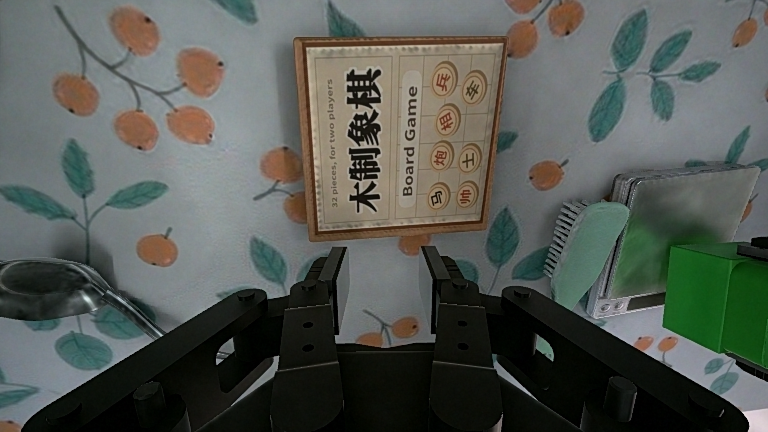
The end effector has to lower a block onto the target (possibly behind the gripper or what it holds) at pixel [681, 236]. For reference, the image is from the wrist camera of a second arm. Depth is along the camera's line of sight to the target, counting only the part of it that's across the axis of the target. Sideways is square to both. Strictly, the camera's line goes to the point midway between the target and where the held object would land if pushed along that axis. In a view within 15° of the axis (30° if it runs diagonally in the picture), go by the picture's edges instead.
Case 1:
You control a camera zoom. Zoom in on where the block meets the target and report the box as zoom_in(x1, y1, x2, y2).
zoom_in(428, 60, 768, 400)
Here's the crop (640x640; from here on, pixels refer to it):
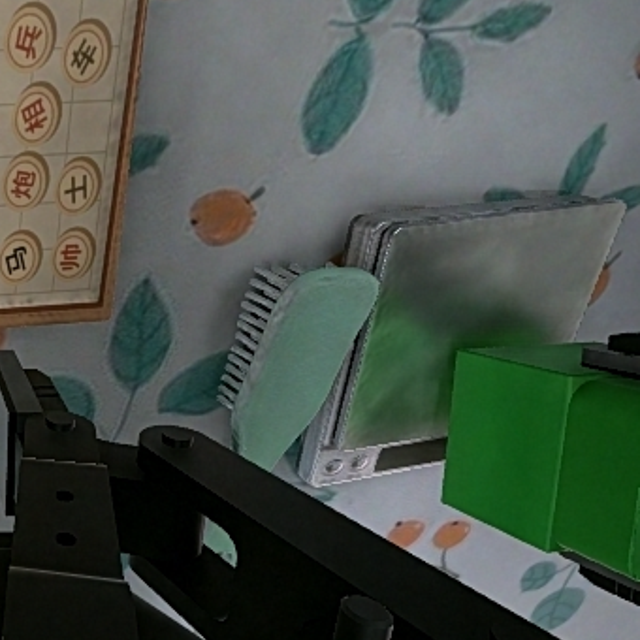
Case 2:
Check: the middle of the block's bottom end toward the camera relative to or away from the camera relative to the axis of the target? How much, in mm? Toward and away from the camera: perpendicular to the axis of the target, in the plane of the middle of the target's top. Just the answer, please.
Away, 28 mm
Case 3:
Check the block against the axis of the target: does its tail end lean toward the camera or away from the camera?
Toward
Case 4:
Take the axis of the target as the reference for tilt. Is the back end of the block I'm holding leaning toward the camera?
Yes.
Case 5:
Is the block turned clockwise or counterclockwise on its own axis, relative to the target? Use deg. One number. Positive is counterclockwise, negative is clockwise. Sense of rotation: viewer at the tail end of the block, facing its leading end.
-5
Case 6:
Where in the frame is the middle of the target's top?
(477, 332)
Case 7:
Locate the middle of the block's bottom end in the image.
(516, 421)
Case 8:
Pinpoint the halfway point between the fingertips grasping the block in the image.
(593, 450)
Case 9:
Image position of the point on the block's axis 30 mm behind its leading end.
(606, 450)
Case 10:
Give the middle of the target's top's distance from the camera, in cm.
33.8 cm
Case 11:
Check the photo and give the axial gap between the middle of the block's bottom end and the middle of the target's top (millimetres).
15 mm
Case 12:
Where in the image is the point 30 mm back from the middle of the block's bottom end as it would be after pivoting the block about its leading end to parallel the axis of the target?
(601, 469)
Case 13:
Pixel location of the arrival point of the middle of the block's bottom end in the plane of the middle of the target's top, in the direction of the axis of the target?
(481, 402)
